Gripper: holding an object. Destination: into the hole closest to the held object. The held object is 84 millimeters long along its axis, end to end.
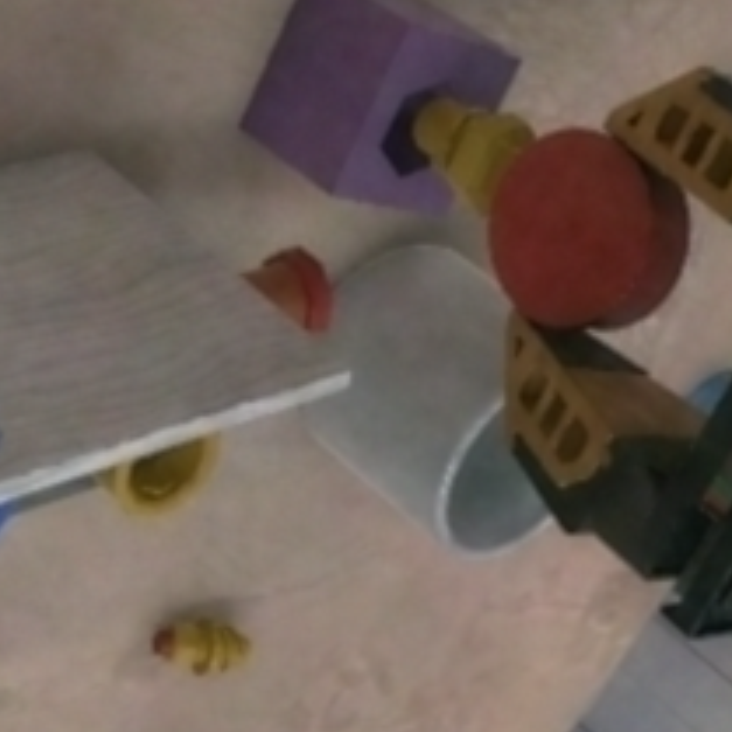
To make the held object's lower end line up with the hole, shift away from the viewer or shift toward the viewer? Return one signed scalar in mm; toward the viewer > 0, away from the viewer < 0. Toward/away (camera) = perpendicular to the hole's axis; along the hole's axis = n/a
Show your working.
Leading end at (432, 121), hole at (423, 129)
Gap along the axis ≈ 1.8 mm
Pushed straight in, it lands at (428, 118)
Its miss has a component of 2.5 px toward the viewer
Scale that way ≈ 2.44 px/mm
Offset = 2.5 / 2.44 = 1.0 mm
Answer: -1.0
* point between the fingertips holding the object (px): (567, 216)
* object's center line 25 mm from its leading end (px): (495, 164)
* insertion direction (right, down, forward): [-0.64, -0.56, 0.52]
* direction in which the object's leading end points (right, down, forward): [-0.64, -0.57, 0.51]
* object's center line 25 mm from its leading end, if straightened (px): (495, 163)
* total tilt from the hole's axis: 1°
